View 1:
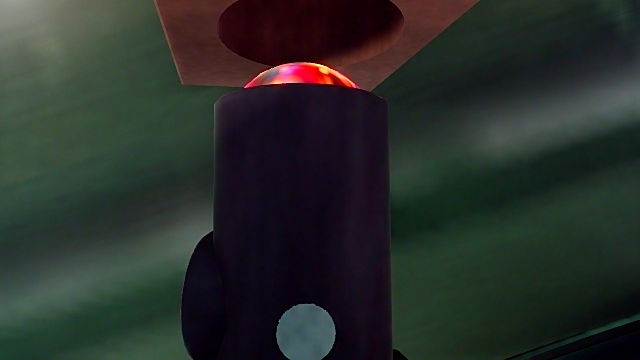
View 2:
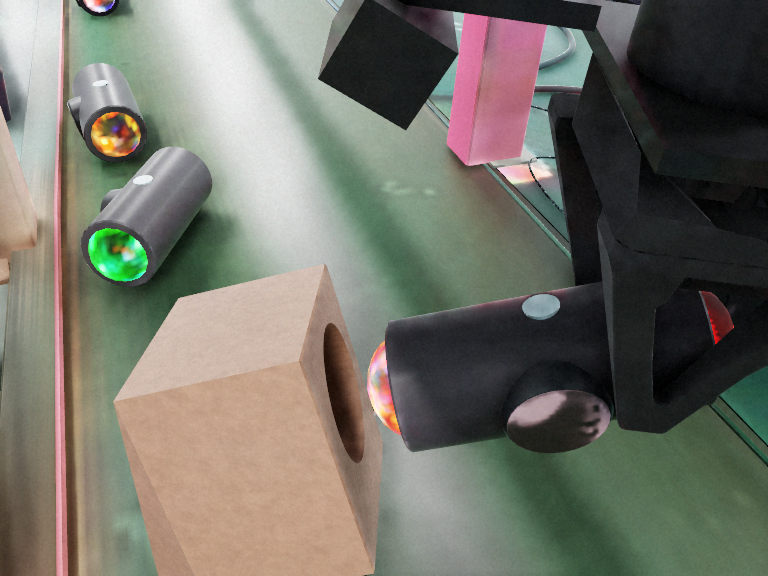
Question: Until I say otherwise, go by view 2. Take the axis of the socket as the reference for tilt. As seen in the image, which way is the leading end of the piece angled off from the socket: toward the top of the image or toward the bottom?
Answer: top

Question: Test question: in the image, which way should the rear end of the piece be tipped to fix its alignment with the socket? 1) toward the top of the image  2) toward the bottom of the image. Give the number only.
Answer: 1

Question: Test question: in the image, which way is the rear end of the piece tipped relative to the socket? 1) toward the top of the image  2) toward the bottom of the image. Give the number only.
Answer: 2

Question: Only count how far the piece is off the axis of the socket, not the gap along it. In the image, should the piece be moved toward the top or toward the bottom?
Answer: Top

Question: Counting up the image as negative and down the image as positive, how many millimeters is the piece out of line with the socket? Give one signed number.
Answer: +1 mm

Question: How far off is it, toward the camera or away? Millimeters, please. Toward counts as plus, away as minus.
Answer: +2 mm
